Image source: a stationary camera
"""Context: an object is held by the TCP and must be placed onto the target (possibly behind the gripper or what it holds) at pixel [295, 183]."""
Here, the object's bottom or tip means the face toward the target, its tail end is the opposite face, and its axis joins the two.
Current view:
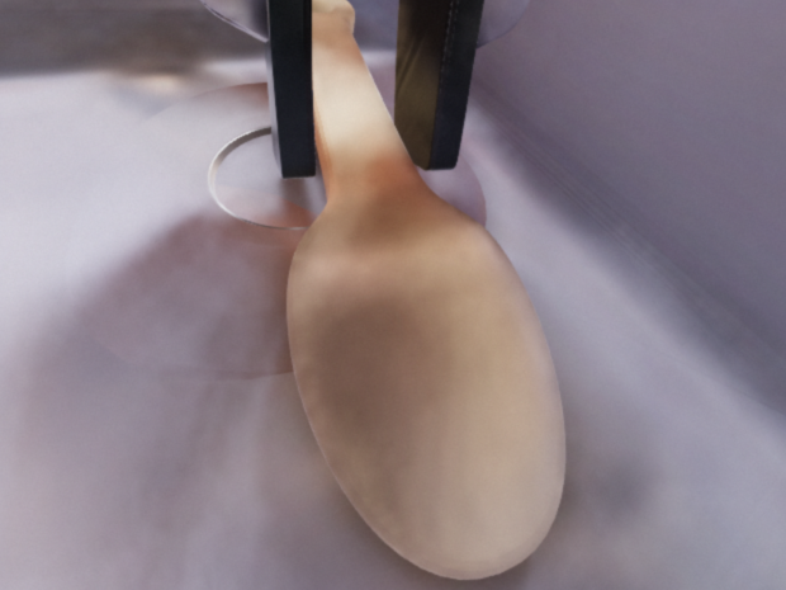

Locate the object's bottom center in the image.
(361, 154)

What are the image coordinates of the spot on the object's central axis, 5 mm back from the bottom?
(364, 137)

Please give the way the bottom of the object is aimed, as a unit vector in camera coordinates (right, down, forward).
[-0.15, 0.56, 0.81]

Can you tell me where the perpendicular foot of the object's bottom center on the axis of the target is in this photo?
(294, 175)

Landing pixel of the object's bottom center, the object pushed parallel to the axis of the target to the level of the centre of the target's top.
(360, 162)

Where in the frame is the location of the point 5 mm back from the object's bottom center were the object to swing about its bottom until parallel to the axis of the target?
(364, 137)

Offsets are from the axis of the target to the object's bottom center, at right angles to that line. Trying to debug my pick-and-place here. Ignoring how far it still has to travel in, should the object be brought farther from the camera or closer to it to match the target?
Closer

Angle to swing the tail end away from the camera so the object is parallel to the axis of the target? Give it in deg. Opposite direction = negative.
0
